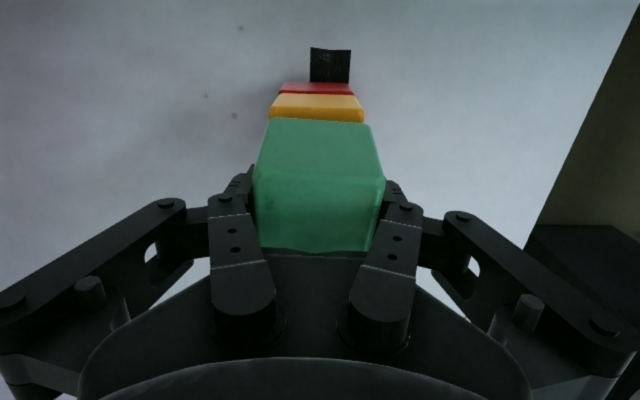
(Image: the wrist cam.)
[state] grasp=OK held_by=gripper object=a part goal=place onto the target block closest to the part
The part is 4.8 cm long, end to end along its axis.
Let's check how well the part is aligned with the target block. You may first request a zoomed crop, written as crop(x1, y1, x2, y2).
crop(260, 80, 440, 260)
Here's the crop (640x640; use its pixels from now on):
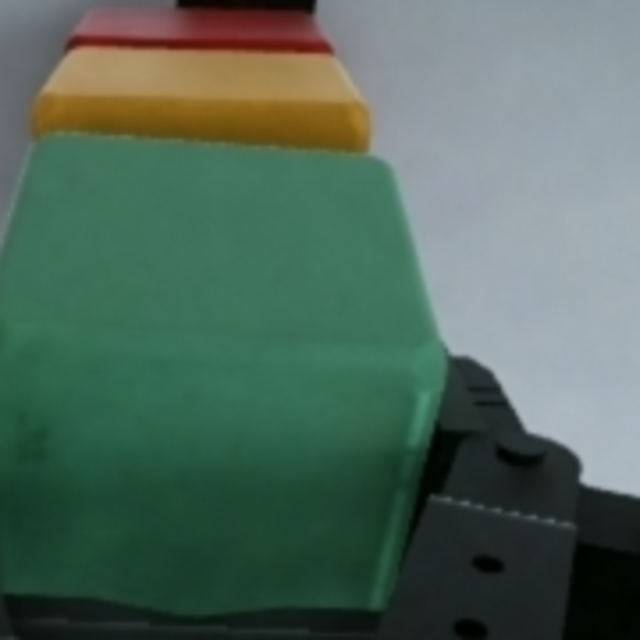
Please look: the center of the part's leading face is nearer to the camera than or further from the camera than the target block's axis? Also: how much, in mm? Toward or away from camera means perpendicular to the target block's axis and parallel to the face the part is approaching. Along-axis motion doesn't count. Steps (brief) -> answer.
Leading end at (202, 294), target block at (198, 267)
Gap along the axis ≈ 5.9 mm
Pushed straight on, it lands at (202, 280)
Its miss has a component of 12.8 px further from the camera
Scale that way ≈ 6.48 px/mm
Offset = 12.8 / 6.48 = 2.0 mm
Final answer: further, 2.0 mm
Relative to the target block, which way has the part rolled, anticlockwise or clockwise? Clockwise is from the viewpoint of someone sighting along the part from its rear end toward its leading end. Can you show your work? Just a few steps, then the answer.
Across its leading end, its midline runs from (36, 283) to (366, 305)
Matched to the target block, that would run from (36, 289) to (367, 298)
So it's rolled about 3° clockwise
Final answer: clockwise
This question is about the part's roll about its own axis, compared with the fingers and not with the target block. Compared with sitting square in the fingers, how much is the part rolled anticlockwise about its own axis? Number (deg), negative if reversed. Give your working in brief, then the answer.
Across its leading end, its midline runs from (36, 283) to (366, 305)
Square in the fingers, that would run from (36, 287) to (366, 301)
So it's rolled about 2° clockwise
Final answer: -2
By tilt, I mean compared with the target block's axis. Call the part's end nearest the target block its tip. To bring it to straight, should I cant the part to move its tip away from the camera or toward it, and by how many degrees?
Tip away from the camera, 12°
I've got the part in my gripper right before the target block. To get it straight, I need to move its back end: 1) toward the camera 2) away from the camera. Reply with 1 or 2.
1
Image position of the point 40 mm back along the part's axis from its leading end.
(198, 477)
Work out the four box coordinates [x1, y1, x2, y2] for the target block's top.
[30, 99, 373, 415]
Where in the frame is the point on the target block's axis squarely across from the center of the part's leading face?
(198, 280)
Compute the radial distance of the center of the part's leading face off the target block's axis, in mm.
2.1 mm
